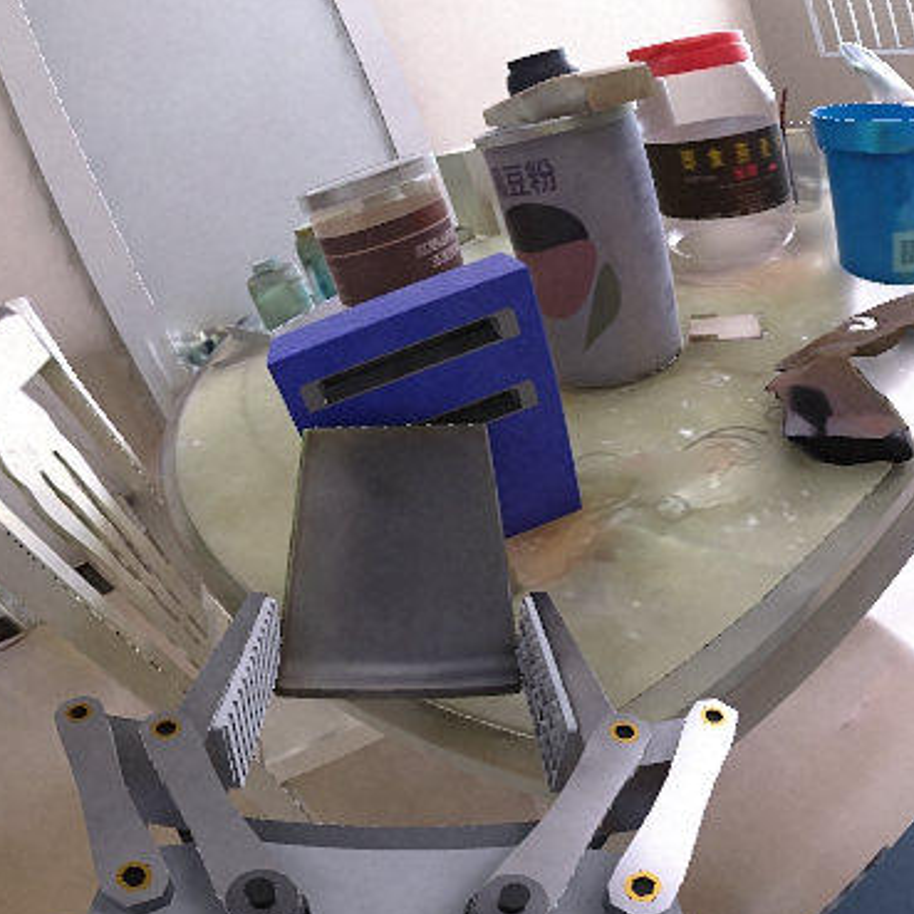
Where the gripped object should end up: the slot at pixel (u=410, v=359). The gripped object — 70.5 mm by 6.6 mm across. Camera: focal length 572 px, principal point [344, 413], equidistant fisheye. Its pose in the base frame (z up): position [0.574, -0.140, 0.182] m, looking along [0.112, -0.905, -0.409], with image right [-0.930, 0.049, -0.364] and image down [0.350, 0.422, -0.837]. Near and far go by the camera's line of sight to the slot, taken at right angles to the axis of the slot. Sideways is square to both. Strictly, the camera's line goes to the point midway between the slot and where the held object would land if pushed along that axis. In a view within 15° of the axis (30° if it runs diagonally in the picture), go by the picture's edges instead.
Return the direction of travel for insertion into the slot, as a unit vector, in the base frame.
[0.00, -1.00, 0.00]

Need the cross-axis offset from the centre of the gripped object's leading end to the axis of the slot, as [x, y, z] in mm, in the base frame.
[-15.3, -0.1, 21.5]

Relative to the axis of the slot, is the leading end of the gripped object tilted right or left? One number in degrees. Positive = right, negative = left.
+12

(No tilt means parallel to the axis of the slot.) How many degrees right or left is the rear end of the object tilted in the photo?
12° left.

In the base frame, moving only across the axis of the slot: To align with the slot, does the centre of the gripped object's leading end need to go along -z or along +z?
+z

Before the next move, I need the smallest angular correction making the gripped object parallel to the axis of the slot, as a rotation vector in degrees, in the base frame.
[17, 0, 13]

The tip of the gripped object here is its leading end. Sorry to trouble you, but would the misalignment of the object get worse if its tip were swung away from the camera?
No

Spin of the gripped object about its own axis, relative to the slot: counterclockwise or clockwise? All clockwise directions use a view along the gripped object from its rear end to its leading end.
Clockwise

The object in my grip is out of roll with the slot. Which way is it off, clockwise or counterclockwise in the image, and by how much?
Clockwise, by 16°.

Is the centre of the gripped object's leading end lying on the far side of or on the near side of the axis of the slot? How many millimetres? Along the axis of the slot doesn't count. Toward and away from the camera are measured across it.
22 mm to the far side

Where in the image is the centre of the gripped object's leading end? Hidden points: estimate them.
[394, 429]

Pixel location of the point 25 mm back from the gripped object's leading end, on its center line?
[396, 480]

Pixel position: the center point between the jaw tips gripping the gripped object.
[398, 618]

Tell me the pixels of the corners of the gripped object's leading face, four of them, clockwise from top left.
[303, 426], [486, 421], [484, 432], [305, 437]

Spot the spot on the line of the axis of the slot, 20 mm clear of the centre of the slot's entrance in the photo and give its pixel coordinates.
[420, 378]

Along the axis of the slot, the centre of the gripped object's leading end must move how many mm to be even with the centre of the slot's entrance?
Unclear from this far: about 0 to 23 mm. A closer look would help.

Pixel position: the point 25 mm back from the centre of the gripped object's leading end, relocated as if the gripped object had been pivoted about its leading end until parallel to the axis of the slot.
[404, 461]

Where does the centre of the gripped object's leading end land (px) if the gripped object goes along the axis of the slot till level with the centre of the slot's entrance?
[392, 420]
